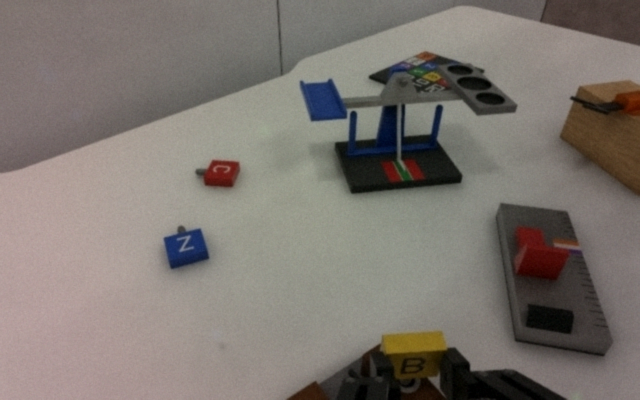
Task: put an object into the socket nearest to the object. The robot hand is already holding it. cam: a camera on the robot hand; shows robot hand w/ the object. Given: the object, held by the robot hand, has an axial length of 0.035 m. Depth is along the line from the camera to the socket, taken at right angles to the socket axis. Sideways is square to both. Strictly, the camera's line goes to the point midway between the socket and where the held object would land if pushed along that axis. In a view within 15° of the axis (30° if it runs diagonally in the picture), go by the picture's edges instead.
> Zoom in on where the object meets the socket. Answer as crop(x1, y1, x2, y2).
crop(340, 300, 440, 400)
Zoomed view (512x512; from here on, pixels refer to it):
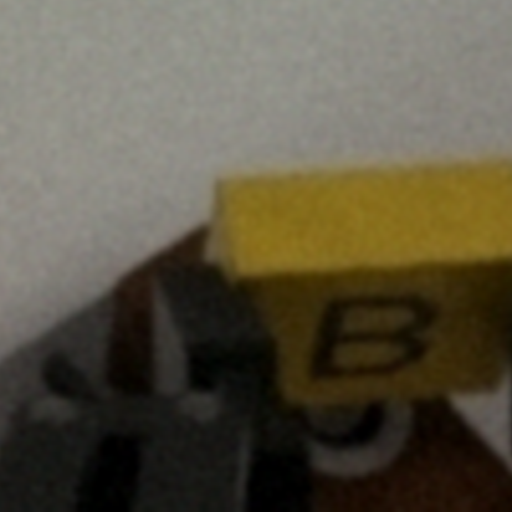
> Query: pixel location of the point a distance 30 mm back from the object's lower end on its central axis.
(373, 245)
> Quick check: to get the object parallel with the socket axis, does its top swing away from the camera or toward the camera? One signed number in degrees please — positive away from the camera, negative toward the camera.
4
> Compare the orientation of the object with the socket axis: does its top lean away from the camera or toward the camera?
toward
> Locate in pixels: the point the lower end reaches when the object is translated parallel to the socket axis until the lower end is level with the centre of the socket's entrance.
(328, 419)
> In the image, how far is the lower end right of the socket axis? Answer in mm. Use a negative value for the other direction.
-0.4
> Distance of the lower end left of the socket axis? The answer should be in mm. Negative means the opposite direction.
0.4
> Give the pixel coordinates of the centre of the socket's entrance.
(337, 404)
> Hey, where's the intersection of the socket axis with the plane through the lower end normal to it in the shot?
(338, 396)
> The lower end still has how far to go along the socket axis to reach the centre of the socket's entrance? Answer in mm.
1.4 mm
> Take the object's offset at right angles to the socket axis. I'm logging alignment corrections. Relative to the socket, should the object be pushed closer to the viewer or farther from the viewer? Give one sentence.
It should be pushed farther from the viewer.
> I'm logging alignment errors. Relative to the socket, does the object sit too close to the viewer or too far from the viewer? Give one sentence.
It sits too close to the viewer.
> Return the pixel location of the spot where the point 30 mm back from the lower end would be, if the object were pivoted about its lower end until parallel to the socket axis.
(374, 223)
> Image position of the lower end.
(330, 411)
